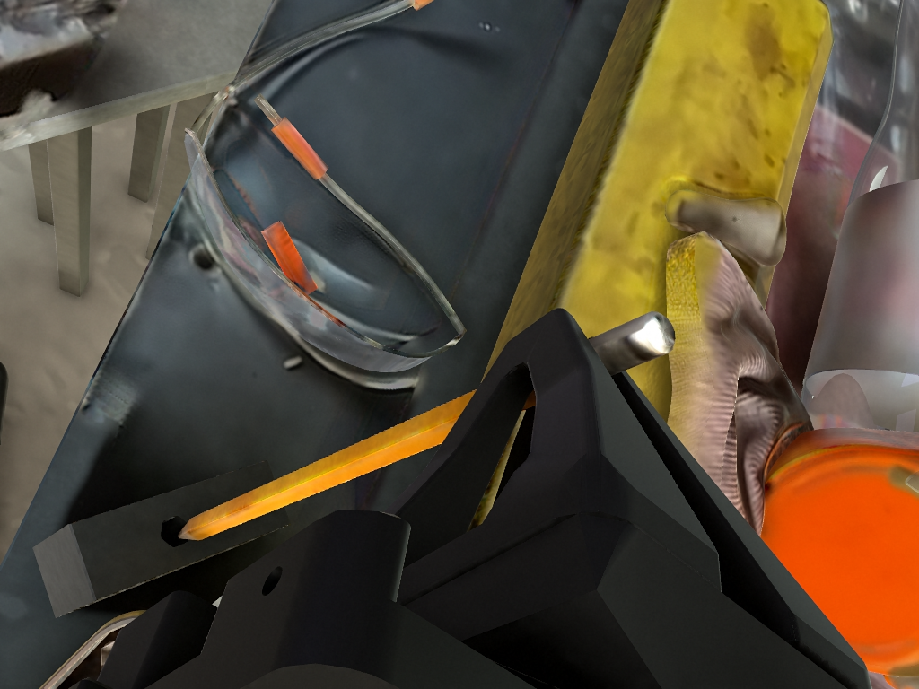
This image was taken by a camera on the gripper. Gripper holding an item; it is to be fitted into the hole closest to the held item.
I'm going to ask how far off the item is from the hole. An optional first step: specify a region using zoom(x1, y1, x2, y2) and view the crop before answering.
zoom(130, 480, 230, 580)
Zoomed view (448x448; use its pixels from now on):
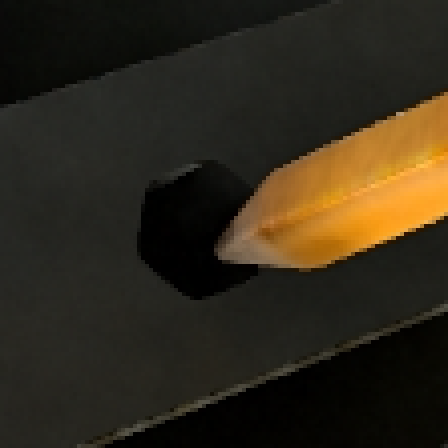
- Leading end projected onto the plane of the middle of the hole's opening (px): (208, 256)
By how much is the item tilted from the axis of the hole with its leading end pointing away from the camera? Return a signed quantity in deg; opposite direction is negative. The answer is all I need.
1
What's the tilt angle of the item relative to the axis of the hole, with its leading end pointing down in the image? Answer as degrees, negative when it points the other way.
-1
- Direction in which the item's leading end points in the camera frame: [-0.62, 0.32, 0.71]
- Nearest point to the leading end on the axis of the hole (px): (213, 224)
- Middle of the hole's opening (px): (203, 229)
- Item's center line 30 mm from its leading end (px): (398, 176)
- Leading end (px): (218, 252)
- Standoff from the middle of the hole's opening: 0.18 cm
